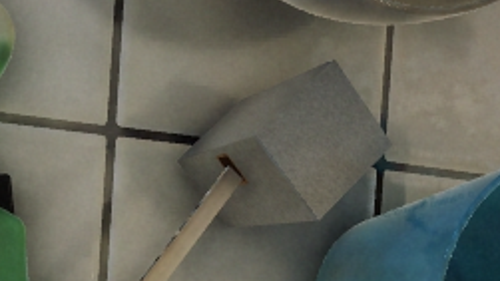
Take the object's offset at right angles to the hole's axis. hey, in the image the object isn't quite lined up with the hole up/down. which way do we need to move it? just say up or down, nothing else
up
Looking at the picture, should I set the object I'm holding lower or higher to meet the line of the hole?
higher
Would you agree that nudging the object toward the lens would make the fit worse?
Yes
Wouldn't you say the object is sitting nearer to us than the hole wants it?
Yes
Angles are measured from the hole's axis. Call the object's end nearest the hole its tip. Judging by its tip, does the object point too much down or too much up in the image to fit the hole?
up
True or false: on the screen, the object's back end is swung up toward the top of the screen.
False
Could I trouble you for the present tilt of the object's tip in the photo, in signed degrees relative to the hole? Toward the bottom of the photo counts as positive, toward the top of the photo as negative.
-8°
